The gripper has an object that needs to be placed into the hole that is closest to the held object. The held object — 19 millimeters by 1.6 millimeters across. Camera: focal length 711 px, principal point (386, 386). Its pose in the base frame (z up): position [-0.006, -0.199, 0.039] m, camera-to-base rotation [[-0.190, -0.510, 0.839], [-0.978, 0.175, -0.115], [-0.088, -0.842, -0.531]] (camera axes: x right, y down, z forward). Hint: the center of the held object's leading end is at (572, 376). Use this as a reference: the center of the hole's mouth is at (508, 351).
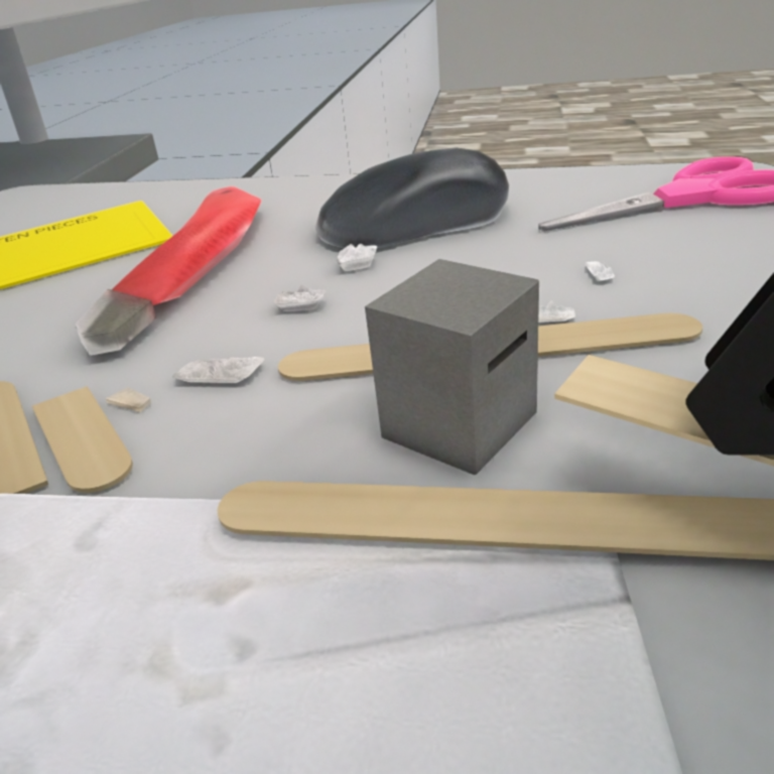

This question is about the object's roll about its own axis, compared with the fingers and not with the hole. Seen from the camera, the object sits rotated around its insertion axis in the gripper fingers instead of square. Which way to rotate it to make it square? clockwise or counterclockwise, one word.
clockwise
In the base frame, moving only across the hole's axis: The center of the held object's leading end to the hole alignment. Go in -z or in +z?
+z
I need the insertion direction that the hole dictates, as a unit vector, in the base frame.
[0.76, 0.65, 0.00]
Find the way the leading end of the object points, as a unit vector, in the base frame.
[0.76, 0.65, 0.00]
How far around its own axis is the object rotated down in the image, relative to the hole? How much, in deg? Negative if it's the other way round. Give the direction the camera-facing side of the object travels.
4
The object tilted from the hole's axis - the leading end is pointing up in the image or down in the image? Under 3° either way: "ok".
ok
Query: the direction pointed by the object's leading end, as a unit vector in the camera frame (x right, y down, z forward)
[-0.78, -0.27, 0.56]
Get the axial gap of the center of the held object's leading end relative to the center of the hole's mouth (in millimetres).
19
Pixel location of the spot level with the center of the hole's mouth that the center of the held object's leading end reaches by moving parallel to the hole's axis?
(507, 357)
